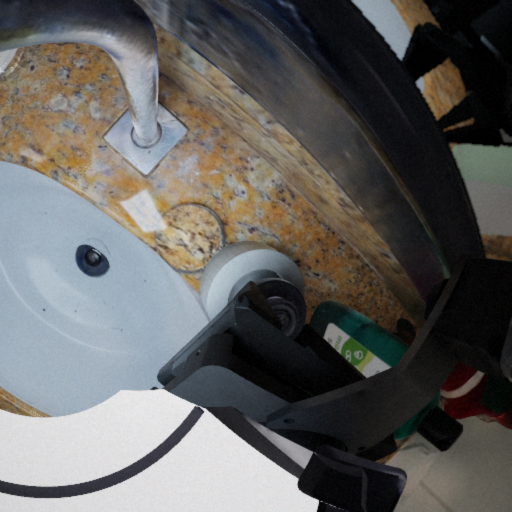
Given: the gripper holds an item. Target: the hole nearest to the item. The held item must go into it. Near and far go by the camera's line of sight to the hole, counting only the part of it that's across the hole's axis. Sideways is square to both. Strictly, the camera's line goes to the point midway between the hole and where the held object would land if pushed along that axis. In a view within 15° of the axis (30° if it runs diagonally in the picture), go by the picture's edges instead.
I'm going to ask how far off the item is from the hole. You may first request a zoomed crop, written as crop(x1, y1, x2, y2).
crop(180, 220, 310, 350)
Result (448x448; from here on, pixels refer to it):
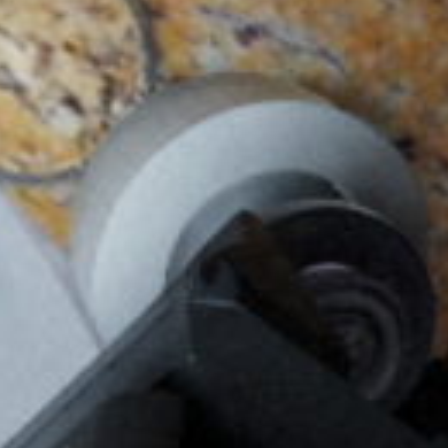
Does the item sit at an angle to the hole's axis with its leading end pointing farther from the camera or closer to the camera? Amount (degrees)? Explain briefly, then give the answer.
Leading end at (314, 322)
10 mm back along its center line: (330, 334)
If it were straight, that would be at (335, 344)
The difference has a component of 9.4 px closer to the camera
At about 4.12 px/mm, that's 9.4 / 4.12 = 2.3 mm
Its rear end leans asin(2.3 / 10) = 13° that way, so its leading end points farther from the camera
Final answer: 13° farther
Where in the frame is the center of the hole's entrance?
(273, 278)
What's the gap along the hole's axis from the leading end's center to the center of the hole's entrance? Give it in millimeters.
23.0 mm
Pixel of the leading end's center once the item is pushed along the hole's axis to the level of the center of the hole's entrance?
(272, 277)
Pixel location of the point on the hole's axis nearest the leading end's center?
(315, 322)
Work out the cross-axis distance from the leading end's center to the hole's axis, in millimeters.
0.3
